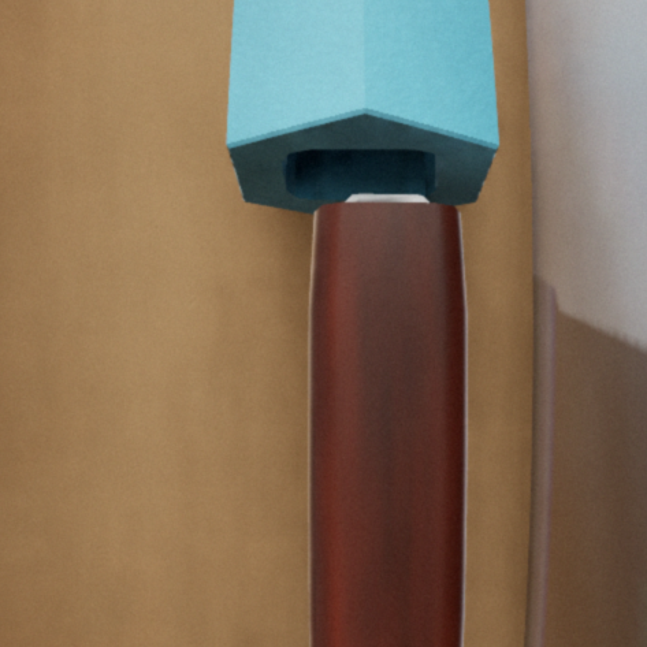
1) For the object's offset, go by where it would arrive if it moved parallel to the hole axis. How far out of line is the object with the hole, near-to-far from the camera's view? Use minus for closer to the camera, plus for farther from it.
-7.9 mm
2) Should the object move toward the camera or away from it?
away
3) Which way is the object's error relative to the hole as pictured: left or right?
Right
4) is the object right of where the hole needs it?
yes
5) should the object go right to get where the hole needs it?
no
